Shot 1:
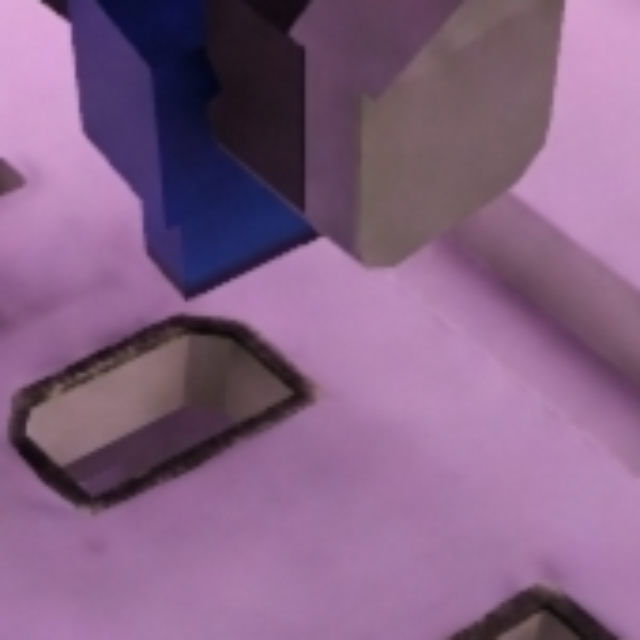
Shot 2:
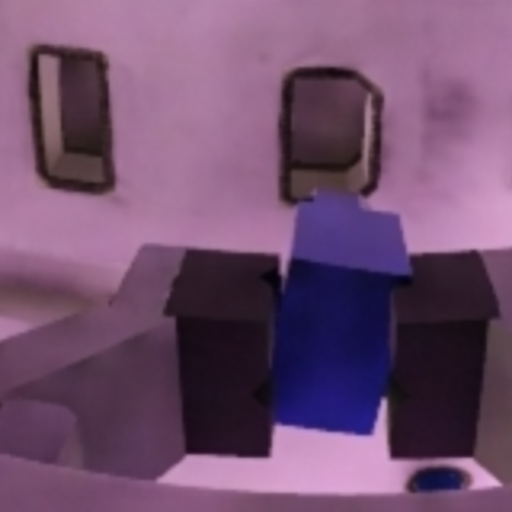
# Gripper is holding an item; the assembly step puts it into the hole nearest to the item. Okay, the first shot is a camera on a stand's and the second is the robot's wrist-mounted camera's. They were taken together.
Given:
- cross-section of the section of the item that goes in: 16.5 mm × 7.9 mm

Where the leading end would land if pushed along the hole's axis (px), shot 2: (331, 193)
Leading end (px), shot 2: (333, 245)

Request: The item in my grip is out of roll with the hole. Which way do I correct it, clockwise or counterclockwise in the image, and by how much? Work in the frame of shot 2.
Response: Counterclockwise, by 7°.

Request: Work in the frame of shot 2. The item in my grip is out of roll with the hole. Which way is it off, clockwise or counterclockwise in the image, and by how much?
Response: Clockwise, by 7°.
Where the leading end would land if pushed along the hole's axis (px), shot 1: (240, 355)
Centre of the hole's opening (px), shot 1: (155, 402)

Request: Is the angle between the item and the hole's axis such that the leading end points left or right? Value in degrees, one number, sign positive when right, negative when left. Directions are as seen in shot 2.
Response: 1
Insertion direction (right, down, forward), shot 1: [-0.13, 0.71, 0.69]
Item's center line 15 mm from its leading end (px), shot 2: (332, 300)
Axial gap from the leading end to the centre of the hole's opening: 1.32 cm
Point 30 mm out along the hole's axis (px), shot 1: (180, 79)
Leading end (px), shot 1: (254, 223)

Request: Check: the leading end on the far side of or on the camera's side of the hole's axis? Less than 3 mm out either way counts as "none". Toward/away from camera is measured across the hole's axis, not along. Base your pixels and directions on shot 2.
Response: Far side

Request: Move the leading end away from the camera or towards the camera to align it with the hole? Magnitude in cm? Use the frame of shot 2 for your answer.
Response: 0.87 cm towards

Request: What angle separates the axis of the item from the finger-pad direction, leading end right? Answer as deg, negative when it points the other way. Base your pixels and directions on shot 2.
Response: 0
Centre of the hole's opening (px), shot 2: (330, 142)
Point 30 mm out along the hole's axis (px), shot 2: (336, 271)

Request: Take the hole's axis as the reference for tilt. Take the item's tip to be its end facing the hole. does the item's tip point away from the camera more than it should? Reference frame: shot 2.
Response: yes
